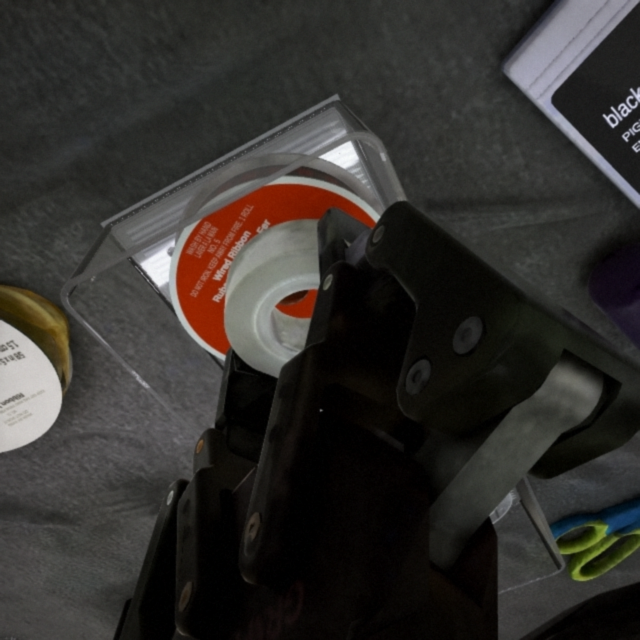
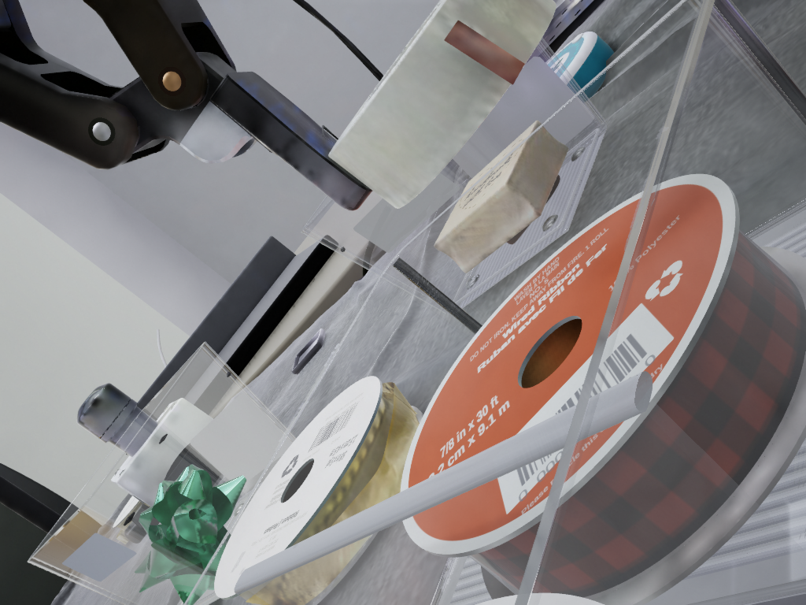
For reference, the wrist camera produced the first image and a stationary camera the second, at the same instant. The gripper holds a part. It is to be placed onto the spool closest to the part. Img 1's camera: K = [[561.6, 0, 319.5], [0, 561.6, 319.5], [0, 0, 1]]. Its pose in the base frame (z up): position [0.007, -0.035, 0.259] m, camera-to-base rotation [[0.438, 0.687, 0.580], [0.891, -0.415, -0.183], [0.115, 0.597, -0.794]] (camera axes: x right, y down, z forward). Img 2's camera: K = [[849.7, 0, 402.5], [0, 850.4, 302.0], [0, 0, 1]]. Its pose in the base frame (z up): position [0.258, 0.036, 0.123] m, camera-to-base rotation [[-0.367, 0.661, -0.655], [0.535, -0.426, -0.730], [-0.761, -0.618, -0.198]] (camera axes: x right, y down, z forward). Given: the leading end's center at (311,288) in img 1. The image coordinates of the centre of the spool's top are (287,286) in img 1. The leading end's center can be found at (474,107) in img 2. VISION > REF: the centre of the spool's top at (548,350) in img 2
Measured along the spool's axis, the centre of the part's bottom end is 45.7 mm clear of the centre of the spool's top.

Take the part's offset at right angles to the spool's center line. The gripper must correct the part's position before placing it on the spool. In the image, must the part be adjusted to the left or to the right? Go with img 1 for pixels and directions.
To the left

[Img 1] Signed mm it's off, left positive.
-8.9 mm

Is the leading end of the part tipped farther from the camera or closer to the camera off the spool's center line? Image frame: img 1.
Closer

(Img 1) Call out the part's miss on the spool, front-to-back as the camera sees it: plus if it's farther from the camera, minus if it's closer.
-28.1 mm

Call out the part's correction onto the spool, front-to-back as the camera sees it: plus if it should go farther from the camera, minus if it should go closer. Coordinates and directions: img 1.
+28.1 mm

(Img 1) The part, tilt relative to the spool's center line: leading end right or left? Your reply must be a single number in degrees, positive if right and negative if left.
+1
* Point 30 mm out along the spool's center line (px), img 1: (292,329)
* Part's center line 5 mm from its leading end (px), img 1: (312,297)
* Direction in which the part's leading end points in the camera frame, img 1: [-0.10, -0.63, 0.77]
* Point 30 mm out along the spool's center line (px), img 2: (444,264)
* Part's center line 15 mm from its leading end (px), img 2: (418,61)
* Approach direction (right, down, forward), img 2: [0.76, 0.62, 0.20]
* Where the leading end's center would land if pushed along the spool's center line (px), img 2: (629,245)
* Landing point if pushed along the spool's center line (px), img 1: (299,226)

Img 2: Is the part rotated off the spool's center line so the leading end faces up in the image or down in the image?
Up

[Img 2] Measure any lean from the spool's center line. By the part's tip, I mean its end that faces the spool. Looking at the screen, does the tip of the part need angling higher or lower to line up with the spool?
Lower
